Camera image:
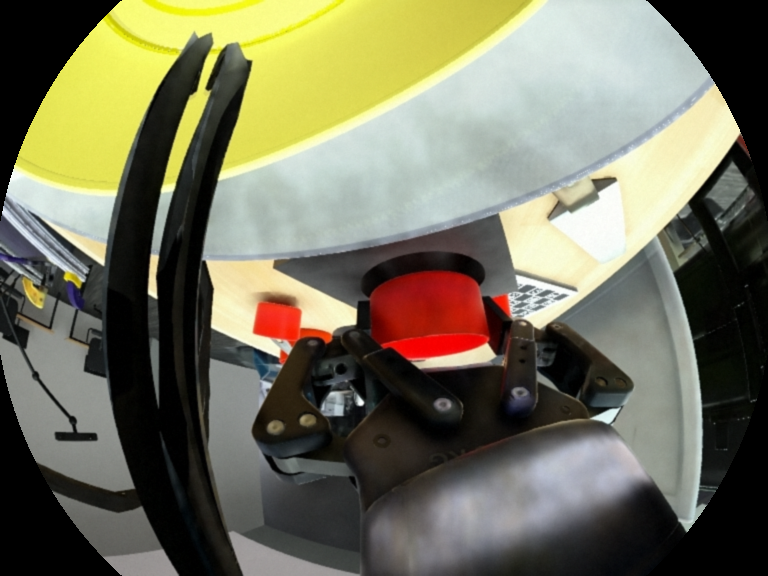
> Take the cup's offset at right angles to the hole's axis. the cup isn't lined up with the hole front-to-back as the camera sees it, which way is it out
back, away from the camera
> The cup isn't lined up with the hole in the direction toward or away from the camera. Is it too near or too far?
Too far
